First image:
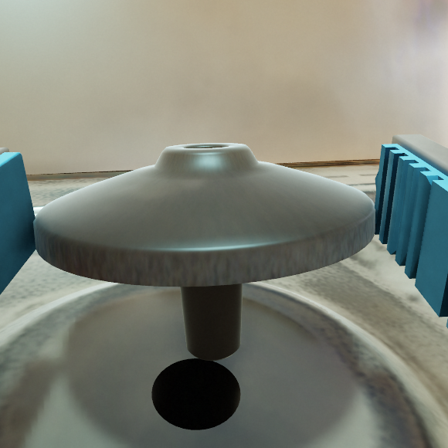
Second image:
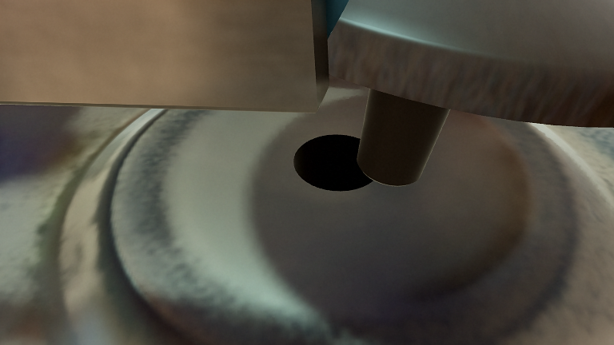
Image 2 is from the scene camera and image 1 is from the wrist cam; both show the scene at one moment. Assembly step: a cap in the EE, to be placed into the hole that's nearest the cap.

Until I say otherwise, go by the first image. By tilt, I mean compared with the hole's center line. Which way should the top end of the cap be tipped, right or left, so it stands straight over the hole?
It should be tipped right.

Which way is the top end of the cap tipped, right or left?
It's tipped left.

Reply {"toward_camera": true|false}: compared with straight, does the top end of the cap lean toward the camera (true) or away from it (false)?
{"toward_camera": false}

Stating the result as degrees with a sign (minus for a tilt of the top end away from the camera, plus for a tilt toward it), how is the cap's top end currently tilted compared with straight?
-7°

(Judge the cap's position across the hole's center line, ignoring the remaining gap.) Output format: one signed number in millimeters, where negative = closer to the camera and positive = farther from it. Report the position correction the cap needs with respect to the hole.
-12.2

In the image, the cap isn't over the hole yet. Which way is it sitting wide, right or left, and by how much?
Right, 3.4 mm
